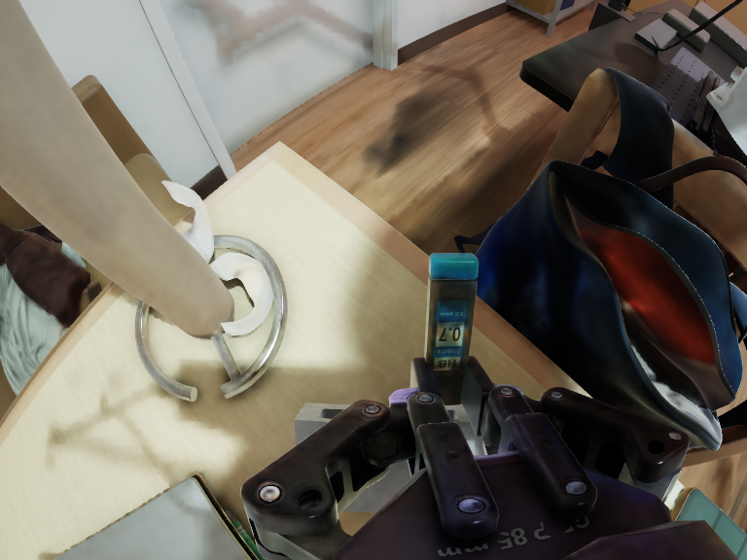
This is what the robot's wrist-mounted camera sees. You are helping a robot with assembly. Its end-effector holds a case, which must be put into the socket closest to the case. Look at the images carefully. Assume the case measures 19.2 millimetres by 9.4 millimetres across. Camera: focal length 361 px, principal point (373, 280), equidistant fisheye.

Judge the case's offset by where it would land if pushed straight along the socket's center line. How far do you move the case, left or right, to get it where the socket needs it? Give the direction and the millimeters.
3.3 mm left

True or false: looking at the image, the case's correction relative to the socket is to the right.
False

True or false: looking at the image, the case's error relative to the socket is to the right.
True

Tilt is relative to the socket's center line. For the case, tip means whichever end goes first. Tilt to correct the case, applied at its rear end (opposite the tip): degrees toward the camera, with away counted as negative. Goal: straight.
-21°

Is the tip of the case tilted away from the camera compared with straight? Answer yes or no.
yes

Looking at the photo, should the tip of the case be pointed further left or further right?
It should be pointed further right.

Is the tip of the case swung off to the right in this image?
No.
